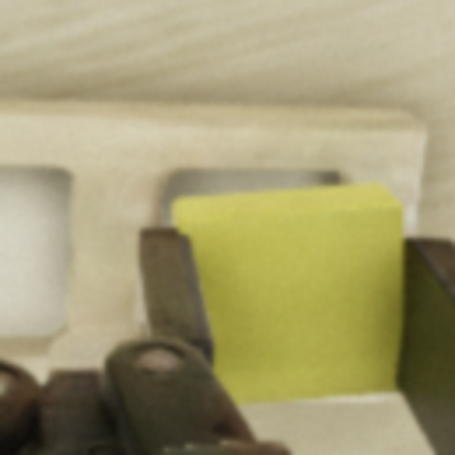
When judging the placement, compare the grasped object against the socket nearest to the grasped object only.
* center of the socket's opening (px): (254, 264)
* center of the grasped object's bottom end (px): (280, 280)
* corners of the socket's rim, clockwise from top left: (163, 166), (358, 170), (339, 357), (151, 357)
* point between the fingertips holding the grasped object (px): (286, 289)
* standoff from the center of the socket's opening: 32.5 mm
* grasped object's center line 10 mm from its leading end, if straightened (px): (299, 304)
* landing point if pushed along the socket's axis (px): (232, 218)
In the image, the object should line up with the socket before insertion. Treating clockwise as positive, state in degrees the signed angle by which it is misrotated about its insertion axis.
-7°
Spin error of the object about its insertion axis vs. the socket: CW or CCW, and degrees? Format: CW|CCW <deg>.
CCW 7
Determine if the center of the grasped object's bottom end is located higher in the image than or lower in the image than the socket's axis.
higher
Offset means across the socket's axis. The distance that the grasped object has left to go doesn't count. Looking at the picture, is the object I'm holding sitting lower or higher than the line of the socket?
higher
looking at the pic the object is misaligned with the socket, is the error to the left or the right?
to the left
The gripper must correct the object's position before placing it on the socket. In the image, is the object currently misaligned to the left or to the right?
To the left
